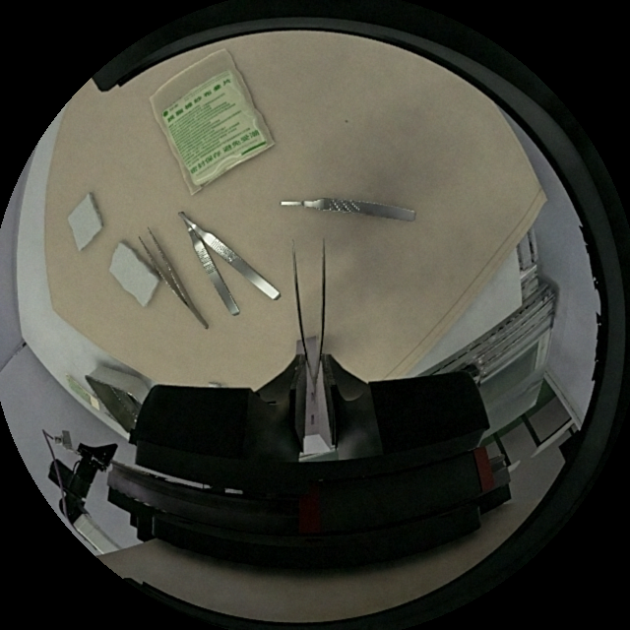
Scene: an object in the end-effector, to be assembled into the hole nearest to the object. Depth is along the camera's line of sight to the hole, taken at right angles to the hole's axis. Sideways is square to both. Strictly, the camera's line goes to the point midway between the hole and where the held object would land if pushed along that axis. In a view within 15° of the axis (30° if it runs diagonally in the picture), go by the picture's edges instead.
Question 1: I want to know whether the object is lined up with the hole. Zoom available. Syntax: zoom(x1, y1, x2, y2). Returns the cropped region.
zoom(270, 350, 370, 450)
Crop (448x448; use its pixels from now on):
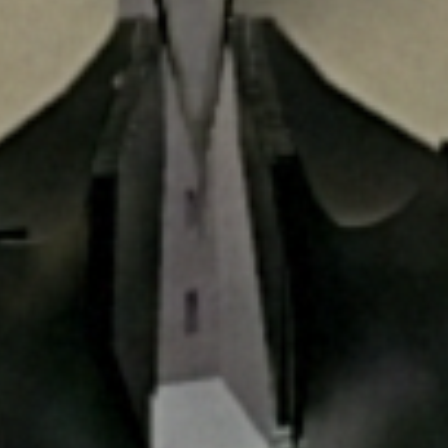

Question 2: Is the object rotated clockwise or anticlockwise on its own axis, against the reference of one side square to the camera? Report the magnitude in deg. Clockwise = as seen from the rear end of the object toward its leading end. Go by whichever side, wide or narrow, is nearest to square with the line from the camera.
Hard to tell from this view: probably between 18° clockwise and 12° anticlockwise. A closer look or another angle would help.

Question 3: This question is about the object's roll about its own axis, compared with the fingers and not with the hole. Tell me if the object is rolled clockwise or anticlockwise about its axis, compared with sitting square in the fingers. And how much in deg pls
Can't tell exactly from this view: probably between 11° clockwise and 18° anticlockwise. A closer look or another angle would help.

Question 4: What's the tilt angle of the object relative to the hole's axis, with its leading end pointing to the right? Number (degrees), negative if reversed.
-11

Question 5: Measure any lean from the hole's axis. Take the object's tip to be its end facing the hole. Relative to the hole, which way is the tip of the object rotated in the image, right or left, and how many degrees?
Left, 11 degrees

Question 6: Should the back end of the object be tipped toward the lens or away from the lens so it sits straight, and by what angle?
Away from the lens, 15°

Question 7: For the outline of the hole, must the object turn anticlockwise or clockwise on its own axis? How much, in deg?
Can't tell exactly from this view: somewhere between 8° clockwise and 21° anticlockwise. I'd look again from closer, or from another side.

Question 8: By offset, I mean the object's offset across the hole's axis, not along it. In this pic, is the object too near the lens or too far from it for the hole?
Too near

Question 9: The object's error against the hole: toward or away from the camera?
Toward
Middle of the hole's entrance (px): (190, 208)
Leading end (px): (203, 230)
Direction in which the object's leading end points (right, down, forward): [0.02, 0.75, 0.67]
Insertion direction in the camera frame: [0.30, 0.80, 0.52]
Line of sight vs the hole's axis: 40°
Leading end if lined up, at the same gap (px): (188, 204)
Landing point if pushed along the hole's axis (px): (205, 234)
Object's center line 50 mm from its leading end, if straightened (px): (107, 49)
